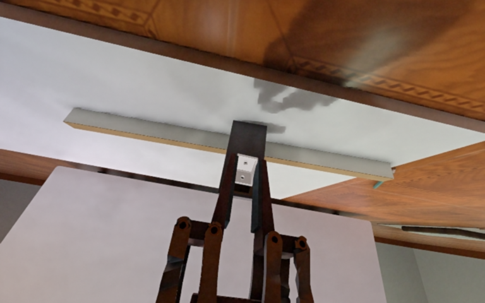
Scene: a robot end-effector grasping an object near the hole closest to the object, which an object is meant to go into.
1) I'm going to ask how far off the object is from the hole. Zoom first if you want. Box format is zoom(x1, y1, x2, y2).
zoom(200, 140, 300, 240)
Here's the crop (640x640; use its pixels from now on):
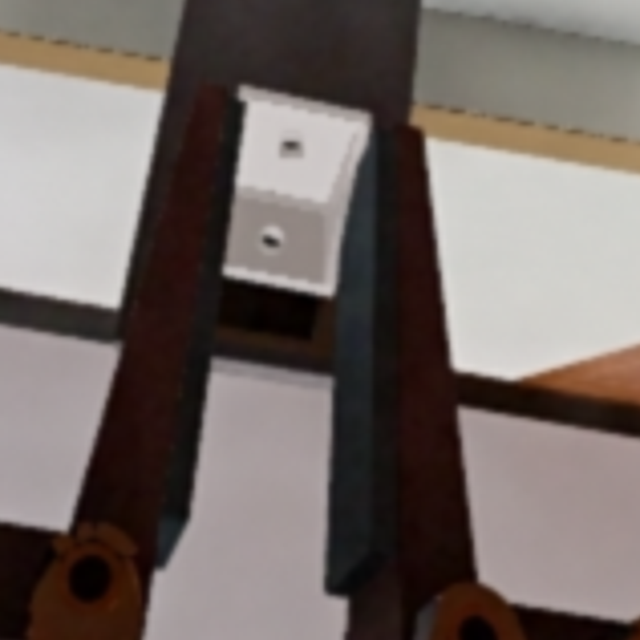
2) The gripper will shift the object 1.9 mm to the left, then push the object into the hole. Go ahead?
Not yet. That move goes the wrong way. Tilt the object's back end 8.8° to the left and 24.1° toward the bottom of the picture, pivoting on its leading end. Shift the object 1.9 mm to the right. Then slide it straight in.
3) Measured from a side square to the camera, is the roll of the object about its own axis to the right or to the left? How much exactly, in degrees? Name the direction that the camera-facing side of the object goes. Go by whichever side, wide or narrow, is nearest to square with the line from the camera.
11.7° right
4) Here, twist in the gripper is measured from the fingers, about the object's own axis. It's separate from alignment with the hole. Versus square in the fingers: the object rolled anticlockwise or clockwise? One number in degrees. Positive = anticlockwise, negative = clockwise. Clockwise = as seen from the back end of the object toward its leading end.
-0.3
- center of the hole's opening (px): x=267, y=276
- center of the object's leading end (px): x=270, y=235
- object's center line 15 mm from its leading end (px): x=292, y=174
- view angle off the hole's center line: 13.2°
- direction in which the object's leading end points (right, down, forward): [-0.23, 0.74, 0.64]
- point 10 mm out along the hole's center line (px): x=272, y=264
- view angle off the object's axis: 41.4°
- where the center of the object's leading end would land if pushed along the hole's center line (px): x=257, y=273
